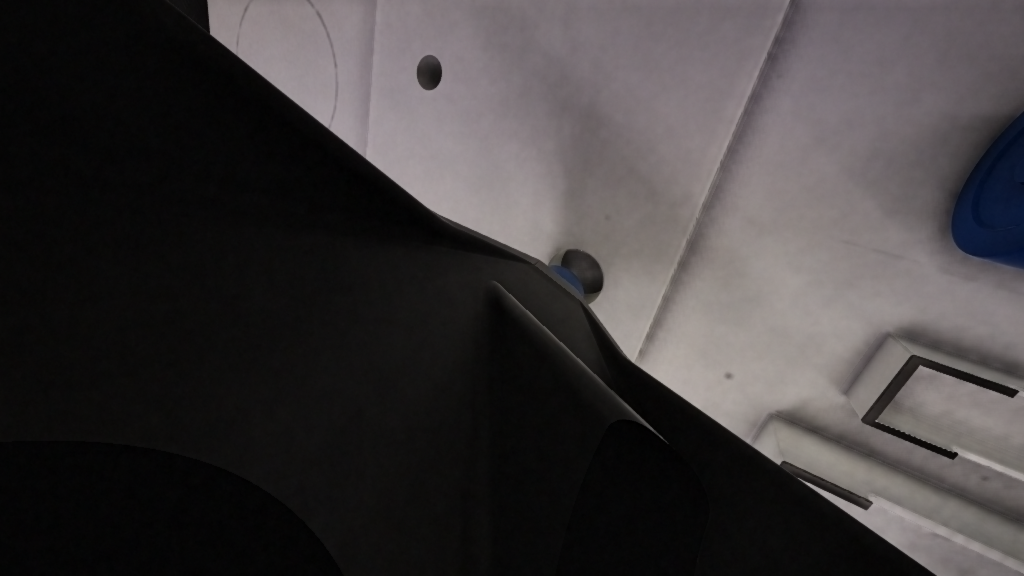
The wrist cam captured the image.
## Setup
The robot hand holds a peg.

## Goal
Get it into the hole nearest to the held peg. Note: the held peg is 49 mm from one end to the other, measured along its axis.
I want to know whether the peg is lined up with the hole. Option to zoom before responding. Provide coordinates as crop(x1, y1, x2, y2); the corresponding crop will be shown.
crop(510, 220, 650, 360)
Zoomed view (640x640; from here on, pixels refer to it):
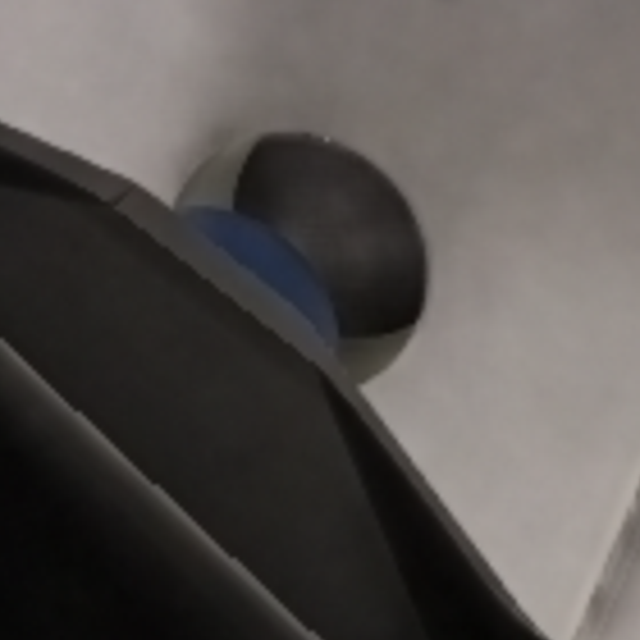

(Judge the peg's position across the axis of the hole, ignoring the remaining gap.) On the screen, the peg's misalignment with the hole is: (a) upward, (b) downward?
(b) downward

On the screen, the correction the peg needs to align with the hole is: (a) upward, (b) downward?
(a) upward

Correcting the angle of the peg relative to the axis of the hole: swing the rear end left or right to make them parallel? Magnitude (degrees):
left, 6°

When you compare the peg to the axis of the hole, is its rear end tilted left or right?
right

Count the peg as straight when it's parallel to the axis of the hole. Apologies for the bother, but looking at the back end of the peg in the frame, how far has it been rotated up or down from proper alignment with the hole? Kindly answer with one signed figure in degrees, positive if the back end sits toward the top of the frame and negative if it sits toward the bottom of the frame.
+5°
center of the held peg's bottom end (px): [202, 342]
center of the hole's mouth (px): [289, 268]
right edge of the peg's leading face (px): [340, 359]
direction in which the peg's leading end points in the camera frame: [0.35, -0.19, 0.92]
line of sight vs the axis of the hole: 23°
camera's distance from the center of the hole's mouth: 10.7 cm
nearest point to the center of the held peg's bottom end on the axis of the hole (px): [239, 308]
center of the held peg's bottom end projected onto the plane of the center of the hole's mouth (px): [254, 300]
